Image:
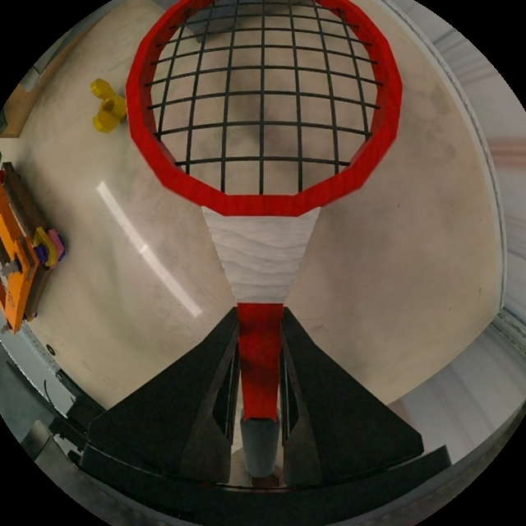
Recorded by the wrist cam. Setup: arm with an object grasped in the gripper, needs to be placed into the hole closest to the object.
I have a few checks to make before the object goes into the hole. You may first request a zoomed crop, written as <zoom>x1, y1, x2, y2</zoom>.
<zoom>210, 410, 320, 520</zoom>
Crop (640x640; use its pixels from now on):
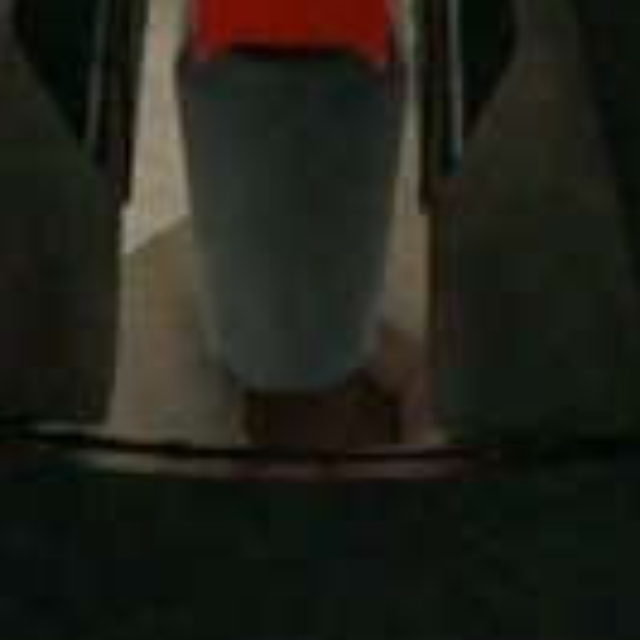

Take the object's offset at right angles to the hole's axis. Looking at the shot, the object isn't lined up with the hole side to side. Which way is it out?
Left

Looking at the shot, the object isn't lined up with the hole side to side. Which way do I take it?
Right

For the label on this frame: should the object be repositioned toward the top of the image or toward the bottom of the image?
Bottom

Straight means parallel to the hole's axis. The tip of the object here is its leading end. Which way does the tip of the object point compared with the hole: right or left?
Right

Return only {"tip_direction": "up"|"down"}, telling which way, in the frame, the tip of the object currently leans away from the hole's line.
{"tip_direction": "down"}

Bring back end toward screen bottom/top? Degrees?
Toward screen bottom, 8°

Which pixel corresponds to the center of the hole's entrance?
[333, 404]

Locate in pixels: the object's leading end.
[292, 326]

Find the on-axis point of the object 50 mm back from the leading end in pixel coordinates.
[292, 187]

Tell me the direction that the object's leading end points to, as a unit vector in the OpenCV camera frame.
[-0.01, 0.98, 0.21]

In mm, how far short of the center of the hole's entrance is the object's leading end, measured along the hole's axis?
Hard to tell when looking along the axis: about 0 to 12 mm. A side view would help.

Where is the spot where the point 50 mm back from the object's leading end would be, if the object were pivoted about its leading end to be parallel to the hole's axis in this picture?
[315, 234]

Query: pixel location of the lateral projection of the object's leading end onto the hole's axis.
[336, 398]
